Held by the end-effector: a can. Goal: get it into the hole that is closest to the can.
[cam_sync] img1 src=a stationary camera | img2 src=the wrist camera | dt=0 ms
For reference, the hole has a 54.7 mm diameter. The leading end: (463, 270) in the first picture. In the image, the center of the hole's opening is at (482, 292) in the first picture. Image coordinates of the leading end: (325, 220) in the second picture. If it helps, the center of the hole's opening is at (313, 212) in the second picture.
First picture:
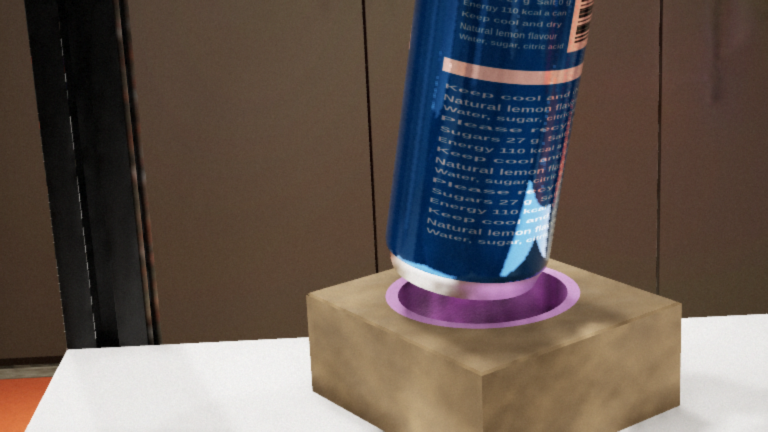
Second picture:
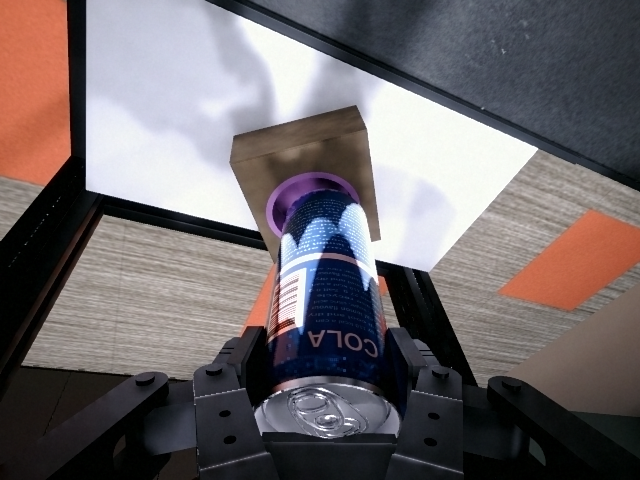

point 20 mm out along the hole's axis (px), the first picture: (480, 233)
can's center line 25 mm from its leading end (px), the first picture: (474, 197)
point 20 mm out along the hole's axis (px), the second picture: (316, 232)
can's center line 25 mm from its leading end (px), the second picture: (325, 242)
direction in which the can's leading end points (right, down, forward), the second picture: [0.01, -0.57, 0.82]
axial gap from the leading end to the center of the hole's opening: 8.9 mm
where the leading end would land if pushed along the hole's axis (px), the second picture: (323, 211)
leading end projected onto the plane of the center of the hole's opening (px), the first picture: (464, 296)
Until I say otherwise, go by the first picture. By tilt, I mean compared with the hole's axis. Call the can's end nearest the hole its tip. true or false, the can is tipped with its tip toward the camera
false
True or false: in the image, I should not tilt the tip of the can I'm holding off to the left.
True
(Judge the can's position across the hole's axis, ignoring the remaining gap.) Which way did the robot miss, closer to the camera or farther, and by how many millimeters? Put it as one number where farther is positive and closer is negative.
-3.5 mm
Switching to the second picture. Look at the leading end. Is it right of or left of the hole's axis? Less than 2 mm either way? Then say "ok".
right
